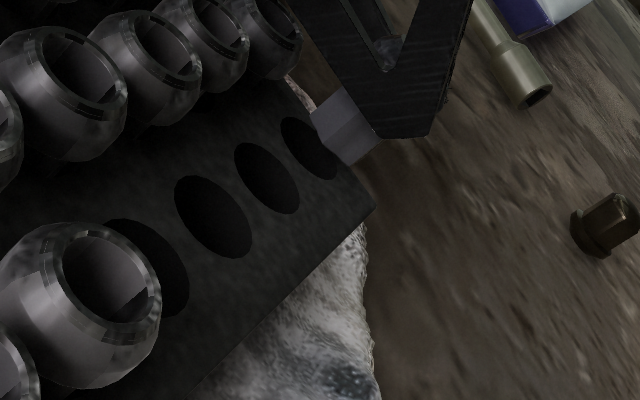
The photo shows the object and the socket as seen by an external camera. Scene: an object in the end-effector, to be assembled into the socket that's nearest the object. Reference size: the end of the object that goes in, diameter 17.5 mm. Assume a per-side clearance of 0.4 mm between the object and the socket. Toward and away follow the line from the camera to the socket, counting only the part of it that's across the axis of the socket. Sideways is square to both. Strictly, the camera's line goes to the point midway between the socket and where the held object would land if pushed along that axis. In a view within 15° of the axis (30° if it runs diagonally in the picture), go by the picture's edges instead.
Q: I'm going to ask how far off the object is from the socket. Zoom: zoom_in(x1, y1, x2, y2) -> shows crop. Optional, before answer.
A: zoom_in(260, 80, 380, 200)
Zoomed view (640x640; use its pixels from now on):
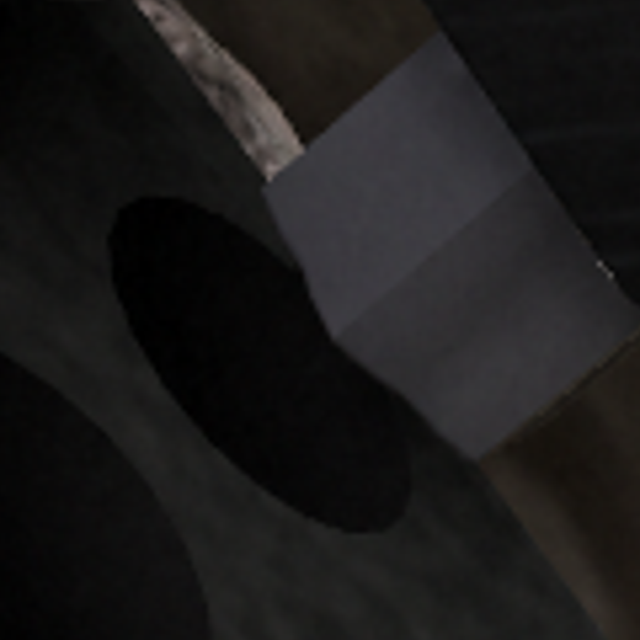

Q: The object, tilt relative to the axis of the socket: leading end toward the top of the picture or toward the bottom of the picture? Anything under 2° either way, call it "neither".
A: neither

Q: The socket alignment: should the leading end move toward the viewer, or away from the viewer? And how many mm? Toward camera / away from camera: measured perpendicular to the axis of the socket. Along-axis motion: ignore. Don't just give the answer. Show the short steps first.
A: Leading end at [394, 316], socket at [261, 364]
Gap along the axis ≈ 5.6 mm
Pushed straight in, it lands at [307, 389]
Its miss has a component of 18.6 px away from the viewer
Scale that way ≈ 9.73 px/mm
Offset = 18.6 / 9.73 = 1.9 mm
Answer: 1.9 mm toward

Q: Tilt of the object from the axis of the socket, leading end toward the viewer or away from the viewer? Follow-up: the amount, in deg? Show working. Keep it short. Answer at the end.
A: If it were straight, the object would be seen about 66° from end-on
It's seen about 70° from end-on
Its back end leans 70 - 66 = 4° away from the viewer, so its leading end points toward the viewer
Answer: 4° toward
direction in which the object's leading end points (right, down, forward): [-0.71, 0.58, 0.39]
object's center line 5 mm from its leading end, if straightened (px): [475, 249]
